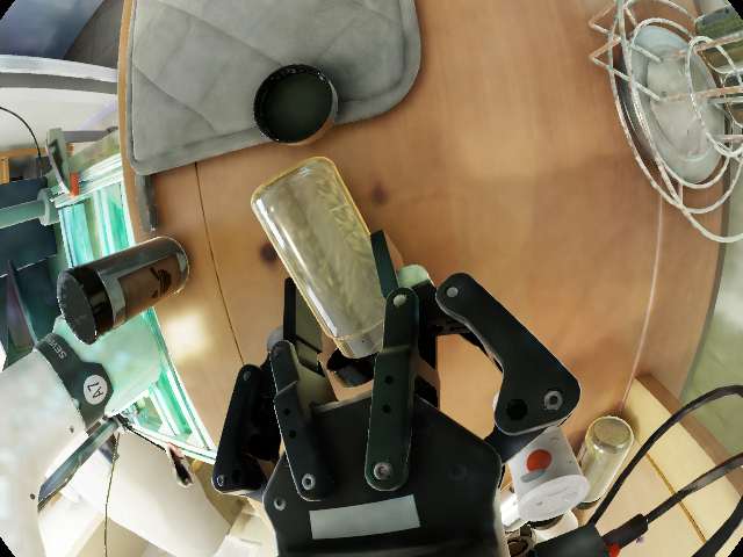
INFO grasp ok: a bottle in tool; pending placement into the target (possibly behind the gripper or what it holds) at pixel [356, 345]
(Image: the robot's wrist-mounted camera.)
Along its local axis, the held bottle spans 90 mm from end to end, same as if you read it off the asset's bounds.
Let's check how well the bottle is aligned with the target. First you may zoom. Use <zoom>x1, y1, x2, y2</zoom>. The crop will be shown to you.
<zoom>170, 170, 500, 500</zoom>
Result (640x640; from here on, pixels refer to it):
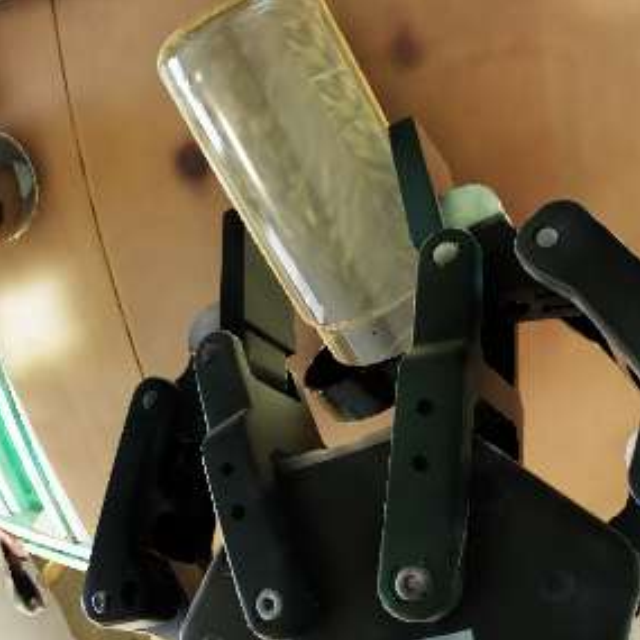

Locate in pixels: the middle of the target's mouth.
(361, 339)

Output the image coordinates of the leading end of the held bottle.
(397, 316)

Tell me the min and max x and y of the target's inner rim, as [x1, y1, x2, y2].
[305, 295, 419, 388]

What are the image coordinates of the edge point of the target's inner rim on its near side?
(374, 361)

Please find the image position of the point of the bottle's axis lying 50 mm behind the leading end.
(304, 152)

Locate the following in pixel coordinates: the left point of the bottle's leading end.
(333, 355)

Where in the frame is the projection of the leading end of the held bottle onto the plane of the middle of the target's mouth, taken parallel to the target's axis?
(407, 330)

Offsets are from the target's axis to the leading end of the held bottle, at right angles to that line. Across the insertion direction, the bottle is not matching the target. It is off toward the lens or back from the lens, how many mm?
Toward the lens, 16.9 mm.

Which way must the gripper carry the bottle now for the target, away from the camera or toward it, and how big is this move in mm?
Away from the camera, 16.9 mm.

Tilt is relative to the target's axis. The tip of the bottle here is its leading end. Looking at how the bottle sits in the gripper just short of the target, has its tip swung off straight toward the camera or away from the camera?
Its tip has swung 6° away from the camera.

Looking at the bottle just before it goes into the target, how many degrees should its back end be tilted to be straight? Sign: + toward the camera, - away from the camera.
-6°

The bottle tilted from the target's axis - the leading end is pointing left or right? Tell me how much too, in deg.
Left, 6 degrees

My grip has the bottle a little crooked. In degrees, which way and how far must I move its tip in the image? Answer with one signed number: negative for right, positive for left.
-6°

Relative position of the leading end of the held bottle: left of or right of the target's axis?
Right

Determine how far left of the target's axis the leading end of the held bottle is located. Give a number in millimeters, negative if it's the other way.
-12.0
